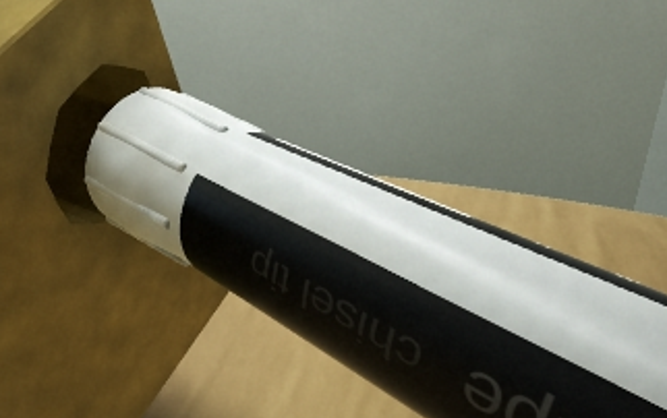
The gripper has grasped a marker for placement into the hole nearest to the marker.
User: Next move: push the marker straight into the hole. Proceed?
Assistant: No. Swing the marker's tail end 7° up in the image and 10° away from the camera, pivoting on its leading end. Then push it straight in.
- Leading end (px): (142, 155)
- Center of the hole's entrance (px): (108, 145)
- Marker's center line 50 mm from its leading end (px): (519, 351)
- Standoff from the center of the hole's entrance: 0.0066 m
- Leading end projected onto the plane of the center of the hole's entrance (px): (106, 143)
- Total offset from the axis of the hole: 0.0005 m
